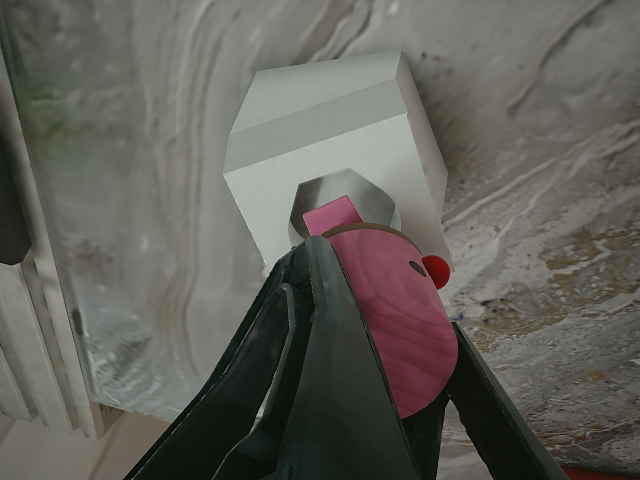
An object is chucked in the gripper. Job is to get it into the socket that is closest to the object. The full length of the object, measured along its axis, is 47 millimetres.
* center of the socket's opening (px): [344, 228]
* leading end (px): [347, 246]
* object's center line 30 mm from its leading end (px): [366, 318]
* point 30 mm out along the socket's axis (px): [353, 300]
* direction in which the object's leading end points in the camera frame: [-0.10, -0.52, 0.85]
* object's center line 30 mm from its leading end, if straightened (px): [357, 321]
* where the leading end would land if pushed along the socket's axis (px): [346, 238]
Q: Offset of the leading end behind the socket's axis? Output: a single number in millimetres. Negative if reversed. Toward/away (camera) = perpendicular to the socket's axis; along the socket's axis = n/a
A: 3.1
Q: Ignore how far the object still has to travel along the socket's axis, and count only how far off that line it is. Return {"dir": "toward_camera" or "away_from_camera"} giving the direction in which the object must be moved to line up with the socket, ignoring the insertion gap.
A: {"dir": "toward_camera"}
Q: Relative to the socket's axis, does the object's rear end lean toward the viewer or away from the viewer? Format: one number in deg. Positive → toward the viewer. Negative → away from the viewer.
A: 1
